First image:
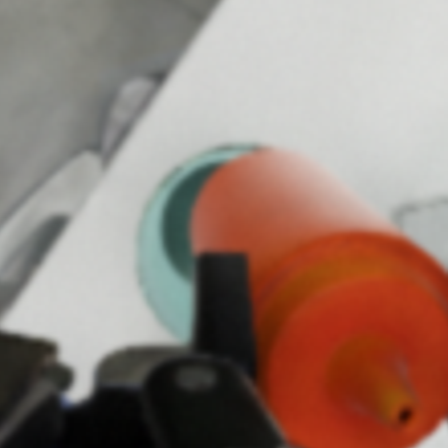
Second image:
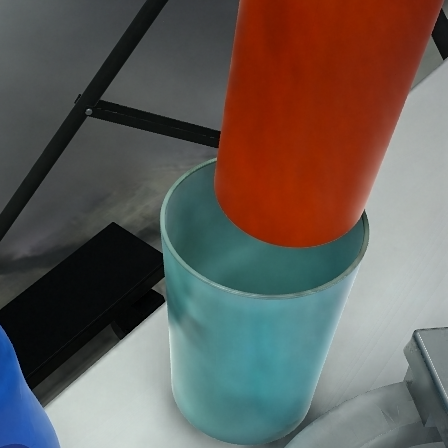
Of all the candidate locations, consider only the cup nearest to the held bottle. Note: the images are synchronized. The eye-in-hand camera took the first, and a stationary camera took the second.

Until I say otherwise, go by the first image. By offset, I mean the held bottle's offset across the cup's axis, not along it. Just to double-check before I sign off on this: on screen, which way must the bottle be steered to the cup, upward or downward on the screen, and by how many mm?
Downward, 5.9 mm
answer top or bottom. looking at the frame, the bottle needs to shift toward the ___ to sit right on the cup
bottom
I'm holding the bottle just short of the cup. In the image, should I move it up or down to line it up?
down
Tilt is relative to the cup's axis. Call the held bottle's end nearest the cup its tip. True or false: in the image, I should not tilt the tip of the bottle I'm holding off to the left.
True
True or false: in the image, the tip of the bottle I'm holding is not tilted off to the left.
False
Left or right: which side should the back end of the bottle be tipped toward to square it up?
Left
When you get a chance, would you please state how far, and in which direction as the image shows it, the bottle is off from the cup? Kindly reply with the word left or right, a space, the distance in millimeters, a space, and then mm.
right 5.1 mm
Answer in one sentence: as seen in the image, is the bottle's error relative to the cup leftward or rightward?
Its error is rightward.
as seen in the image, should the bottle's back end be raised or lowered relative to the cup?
it should be raised.
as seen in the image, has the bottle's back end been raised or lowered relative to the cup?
it's been lowered.
